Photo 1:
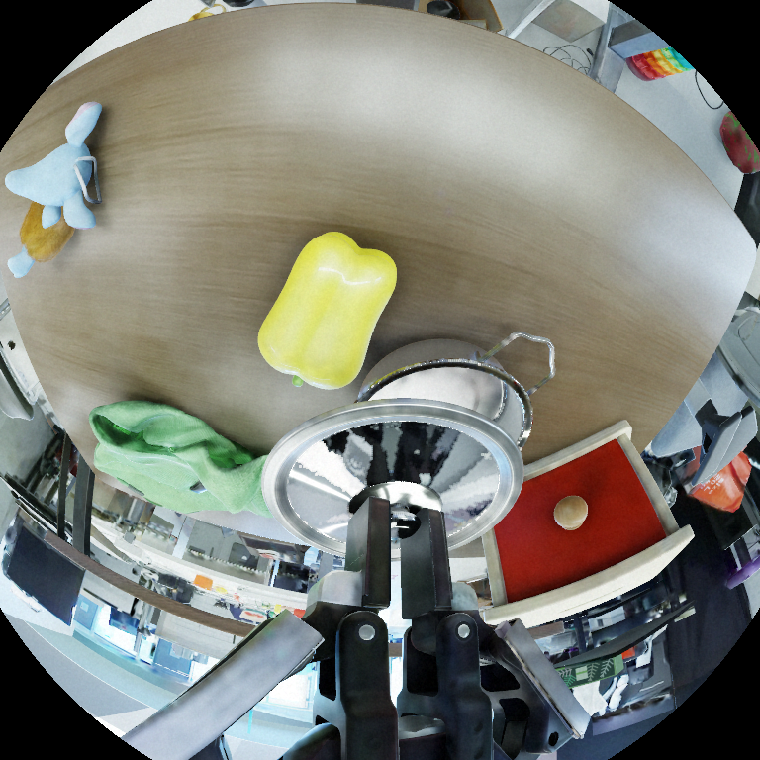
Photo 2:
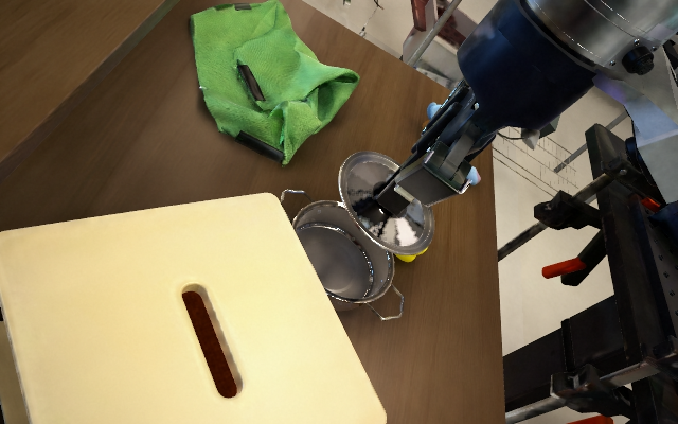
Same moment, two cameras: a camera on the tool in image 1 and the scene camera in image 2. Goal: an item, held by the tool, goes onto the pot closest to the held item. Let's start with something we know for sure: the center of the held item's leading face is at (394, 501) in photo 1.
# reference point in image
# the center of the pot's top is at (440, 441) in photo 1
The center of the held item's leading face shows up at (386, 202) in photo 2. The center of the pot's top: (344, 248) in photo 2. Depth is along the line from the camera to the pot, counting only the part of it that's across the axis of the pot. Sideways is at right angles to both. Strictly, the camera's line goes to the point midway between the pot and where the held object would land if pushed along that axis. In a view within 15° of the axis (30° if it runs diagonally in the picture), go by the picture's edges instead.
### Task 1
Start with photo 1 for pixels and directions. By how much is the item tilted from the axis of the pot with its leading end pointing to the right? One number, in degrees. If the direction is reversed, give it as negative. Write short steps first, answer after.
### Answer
Leading end at (394, 501)
10 mm back along its center line: (395, 523)
If it were straight, that would be at (394, 524)
The difference has a component of 1.7 px to the right
At about 2.81 px/mm, that's 1.7 / 2.81 = 0.6 mm
Its rear end leans asin(0.6 / 10) = 3° that way, so its leading end points to the left
Answer: -3
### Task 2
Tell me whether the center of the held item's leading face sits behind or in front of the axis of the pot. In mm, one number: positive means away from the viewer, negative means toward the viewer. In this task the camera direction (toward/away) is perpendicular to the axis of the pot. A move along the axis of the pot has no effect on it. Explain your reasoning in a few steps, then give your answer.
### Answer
Photo 1: leading end at (394, 501), pot at (440, 441)
Photo 2: leading end at (386, 202), pot at (344, 248)
Let g be the gap along the axis, d the offset away from photo 1's camera, and s the offset to the right in photo 1
s ≈ -22.2 mm
In photo 1 it looks 20.0 mm out along the axis: 0.76 g + 0.65 d + 0.06 s = 20.0
In photo 2 it looks 51.5 mm out along the axis: 0.68 g - 0.49 d - 0.54 s = 51.5
Solving: g = 44.4 mm, d = -19.1 mm
Answer: -19.1
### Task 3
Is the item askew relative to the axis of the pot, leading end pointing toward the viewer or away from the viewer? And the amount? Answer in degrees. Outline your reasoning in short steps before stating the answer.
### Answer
If it were straight, the item would be seen about 60° from end-on
It's seen about 55° from end-on
Its rear end leans 60 - 55 = 5° toward the viewer, so its leading end points away from the viewer
Answer: 5° away
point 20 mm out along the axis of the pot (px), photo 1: (445, 473)
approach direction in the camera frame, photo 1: [0.03, -0.61, 0.80]
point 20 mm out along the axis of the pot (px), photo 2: (356, 236)
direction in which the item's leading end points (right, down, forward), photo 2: [-0.54, 0.48, 0.69]
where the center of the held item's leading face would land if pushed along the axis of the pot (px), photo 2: (360, 230)
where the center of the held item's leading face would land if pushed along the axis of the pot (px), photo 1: (393, 419)
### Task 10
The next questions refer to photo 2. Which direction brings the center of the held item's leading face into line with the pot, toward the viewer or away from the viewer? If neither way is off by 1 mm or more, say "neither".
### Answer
toward
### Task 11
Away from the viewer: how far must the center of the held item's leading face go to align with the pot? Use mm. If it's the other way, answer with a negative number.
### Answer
-29.2
